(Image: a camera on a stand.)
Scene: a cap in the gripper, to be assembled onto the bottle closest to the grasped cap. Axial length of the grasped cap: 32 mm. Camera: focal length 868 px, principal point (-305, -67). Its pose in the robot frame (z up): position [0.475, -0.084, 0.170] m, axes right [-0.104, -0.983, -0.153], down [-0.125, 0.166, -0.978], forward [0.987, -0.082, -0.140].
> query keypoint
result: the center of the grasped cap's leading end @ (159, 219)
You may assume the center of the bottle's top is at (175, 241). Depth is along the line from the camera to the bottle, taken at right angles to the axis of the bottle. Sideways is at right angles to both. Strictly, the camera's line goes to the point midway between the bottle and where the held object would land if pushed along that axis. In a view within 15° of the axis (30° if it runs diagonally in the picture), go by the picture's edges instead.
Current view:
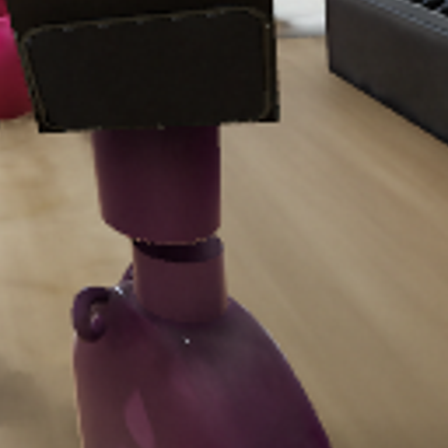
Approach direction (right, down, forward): [0.15, 0.98, 0.14]
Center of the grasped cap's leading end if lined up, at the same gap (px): (174, 222)
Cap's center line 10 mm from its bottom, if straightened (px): (153, 153)
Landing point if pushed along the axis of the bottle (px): (160, 239)
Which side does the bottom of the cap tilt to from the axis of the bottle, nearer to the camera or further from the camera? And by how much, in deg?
1.1 degrees nearer
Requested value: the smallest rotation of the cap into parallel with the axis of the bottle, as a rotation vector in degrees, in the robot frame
[-1, -1, 0]
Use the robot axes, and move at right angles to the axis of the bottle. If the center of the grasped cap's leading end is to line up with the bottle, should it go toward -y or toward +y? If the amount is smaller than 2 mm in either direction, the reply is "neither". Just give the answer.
neither
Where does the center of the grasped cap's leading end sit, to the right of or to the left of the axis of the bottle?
Left
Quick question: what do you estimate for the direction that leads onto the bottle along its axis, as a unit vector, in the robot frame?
[0.00, 0.00, -1.00]
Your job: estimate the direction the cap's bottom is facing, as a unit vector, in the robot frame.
[-0.01, 0.02, -1.00]
